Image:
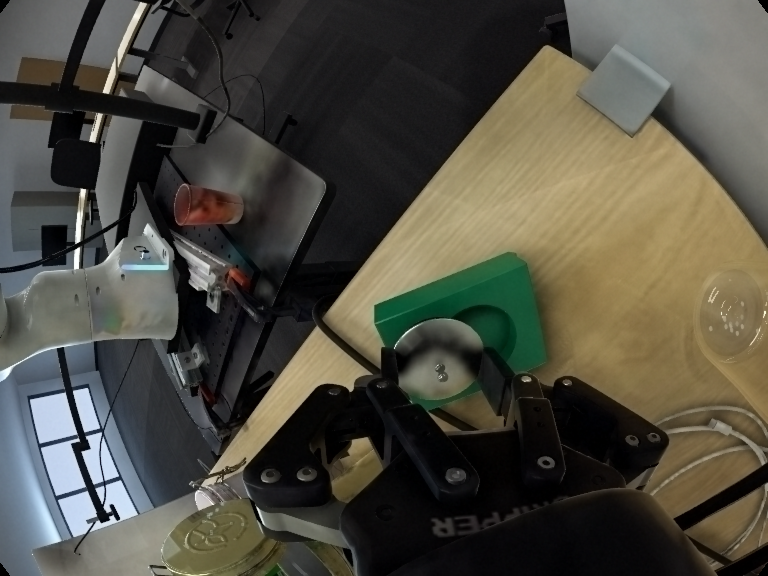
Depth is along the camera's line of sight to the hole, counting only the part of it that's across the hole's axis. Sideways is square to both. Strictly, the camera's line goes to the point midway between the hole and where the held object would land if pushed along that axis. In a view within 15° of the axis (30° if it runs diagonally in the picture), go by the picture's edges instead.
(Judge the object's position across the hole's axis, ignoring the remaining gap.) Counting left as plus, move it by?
-25 mm
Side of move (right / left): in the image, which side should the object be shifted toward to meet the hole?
Right
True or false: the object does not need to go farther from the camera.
False
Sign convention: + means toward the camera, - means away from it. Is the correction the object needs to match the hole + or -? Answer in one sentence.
The correction is -.
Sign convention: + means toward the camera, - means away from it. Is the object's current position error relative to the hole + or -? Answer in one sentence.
The error is +.
